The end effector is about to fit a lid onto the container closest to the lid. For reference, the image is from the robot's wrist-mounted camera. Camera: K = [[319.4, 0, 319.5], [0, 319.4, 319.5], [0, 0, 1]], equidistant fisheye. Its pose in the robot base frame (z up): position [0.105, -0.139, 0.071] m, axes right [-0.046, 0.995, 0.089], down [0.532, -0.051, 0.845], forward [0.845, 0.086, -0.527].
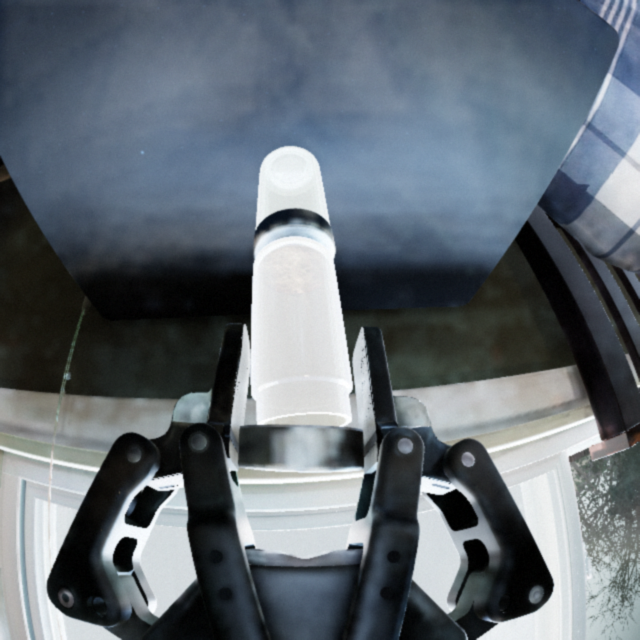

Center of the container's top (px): (304, 425)
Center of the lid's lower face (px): (300, 431)
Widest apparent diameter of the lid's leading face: 127 px
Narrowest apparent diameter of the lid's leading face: 12 px
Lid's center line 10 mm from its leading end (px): (300, 459)
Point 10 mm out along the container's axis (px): (306, 449)
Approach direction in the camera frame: [-0.09, -0.85, 0.53]
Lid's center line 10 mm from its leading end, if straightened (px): (302, 459)
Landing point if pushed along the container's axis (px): (299, 414)
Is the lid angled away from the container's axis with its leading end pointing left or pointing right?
Right
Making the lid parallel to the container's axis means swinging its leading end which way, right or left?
Left
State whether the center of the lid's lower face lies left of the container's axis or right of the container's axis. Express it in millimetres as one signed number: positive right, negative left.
-1.7
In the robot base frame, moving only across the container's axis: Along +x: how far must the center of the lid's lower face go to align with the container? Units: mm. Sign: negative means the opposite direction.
16.8
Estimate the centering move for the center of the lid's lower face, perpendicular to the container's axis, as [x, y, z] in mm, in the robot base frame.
[16.8, 1.9, 0.0]
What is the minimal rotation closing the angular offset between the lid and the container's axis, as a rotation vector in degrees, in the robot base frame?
[-5, -7, 0]
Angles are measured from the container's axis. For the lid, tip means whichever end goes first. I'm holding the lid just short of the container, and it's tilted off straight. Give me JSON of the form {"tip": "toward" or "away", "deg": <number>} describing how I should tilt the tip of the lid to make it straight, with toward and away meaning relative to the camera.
{"tip": "away", "deg": 7.0}
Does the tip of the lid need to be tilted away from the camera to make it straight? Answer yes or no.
yes
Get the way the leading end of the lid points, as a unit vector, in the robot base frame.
[-0.12, 0.09, -0.99]
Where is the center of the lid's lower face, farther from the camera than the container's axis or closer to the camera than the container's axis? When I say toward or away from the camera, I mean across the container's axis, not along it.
Closer
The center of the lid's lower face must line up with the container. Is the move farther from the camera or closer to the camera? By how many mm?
16.8 mm farther
